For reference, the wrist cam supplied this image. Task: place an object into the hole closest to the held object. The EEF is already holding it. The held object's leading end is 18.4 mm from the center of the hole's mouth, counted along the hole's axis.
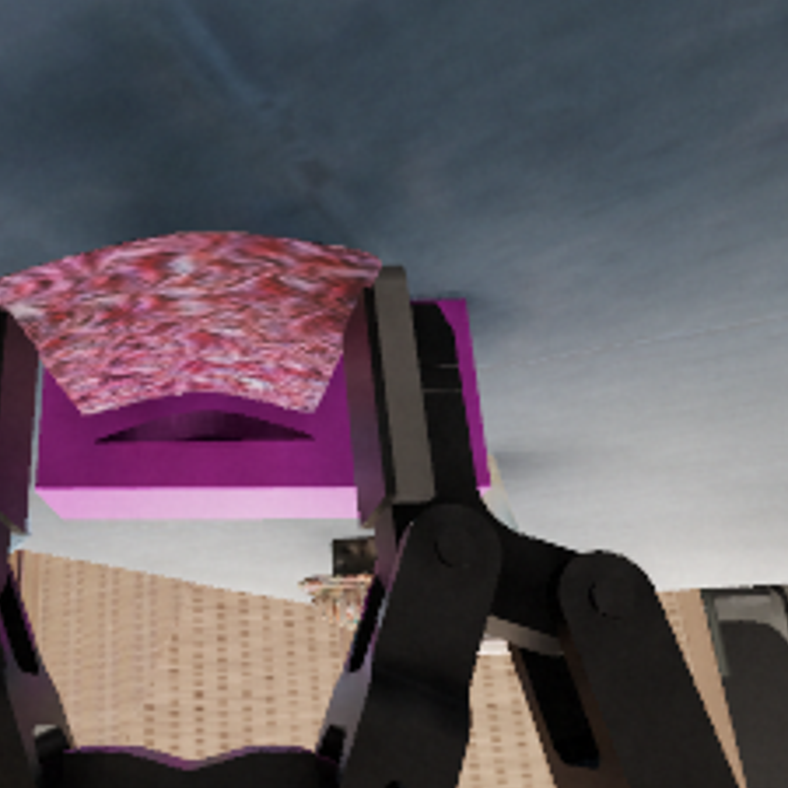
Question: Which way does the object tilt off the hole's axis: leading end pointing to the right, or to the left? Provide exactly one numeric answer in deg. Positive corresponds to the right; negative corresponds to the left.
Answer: 0
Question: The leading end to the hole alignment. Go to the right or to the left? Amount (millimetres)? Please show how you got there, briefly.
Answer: Leading end at (198, 402), hole at (202, 425)
Gap along the axis ≈ 18.4 mm
Pushed straight in, it lands at (201, 426)
Its miss has a component of 1.5 px to the left
Scale that way ≈ 3.77 px/mm
Offset = 1.5 / 3.77 = 0.4 mm
Answer: right, 0.4 mm
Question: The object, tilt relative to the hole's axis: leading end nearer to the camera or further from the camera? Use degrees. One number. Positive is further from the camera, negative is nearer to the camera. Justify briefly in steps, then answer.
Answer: If it were straight, the object would be seen about 20° from end-on
It's seen about 14° from end-on
Its back end leans 20 - 14 = 6° nearer to the camera, so its leading end points further from the camera
Answer: 6
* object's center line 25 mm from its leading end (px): (194, 375)
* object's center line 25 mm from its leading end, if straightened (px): (192, 363)
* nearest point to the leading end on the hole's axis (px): (199, 402)
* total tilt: 6°
